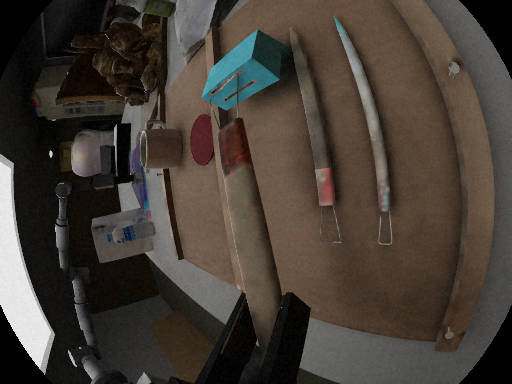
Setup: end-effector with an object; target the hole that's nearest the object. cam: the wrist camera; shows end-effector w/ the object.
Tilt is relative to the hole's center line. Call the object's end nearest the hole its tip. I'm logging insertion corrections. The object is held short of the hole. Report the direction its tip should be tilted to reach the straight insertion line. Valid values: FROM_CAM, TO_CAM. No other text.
TO_CAM

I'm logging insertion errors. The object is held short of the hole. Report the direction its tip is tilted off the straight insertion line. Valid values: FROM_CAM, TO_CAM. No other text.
FROM_CAM

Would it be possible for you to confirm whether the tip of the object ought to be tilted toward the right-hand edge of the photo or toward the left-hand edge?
It ought to be tilted toward the right-hand edge.

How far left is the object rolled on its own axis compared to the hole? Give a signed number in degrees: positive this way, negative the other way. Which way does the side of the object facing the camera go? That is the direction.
-2.1
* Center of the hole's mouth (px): (224, 83)
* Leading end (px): (222, 86)
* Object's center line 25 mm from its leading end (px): (225, 105)
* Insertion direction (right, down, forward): [0.11, -0.97, 0.19]
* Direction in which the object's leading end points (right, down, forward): [-0.21, -0.94, 0.27]
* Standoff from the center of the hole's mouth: 7.1 mm
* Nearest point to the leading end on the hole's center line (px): (222, 88)
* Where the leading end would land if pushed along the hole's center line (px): (224, 81)
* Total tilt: 18.8 degrees
